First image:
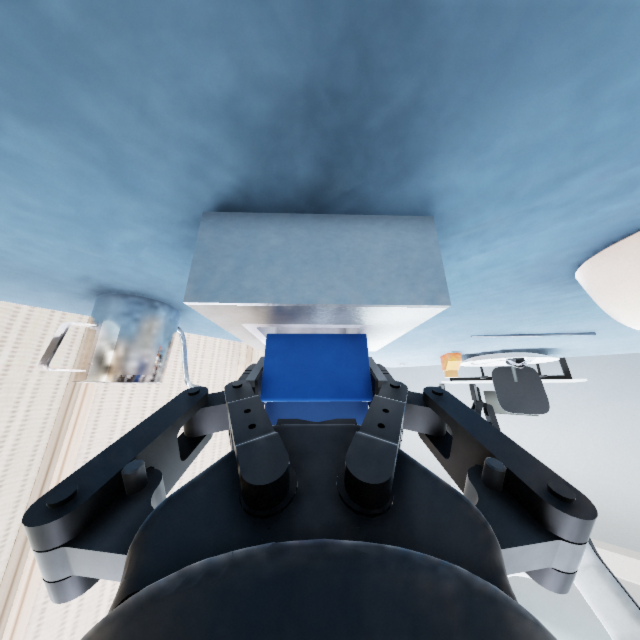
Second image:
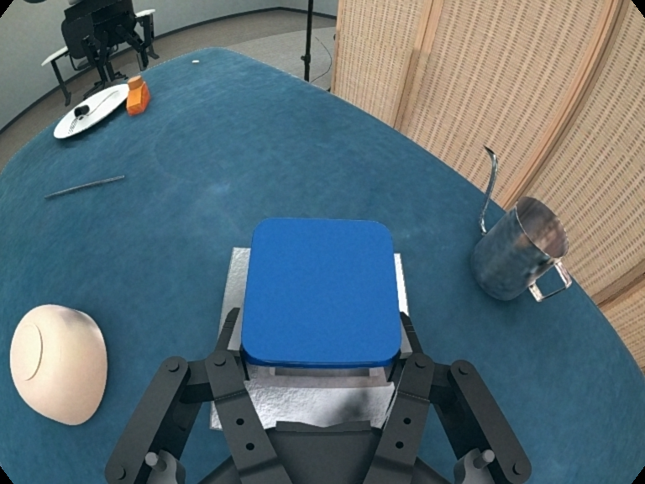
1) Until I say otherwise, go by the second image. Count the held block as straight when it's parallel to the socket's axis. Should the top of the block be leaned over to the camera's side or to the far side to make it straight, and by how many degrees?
To the far side, 5 degrees.

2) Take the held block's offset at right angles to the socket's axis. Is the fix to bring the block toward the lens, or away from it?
Toward the lens, 2.8 mm.

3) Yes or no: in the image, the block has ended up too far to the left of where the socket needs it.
Yes
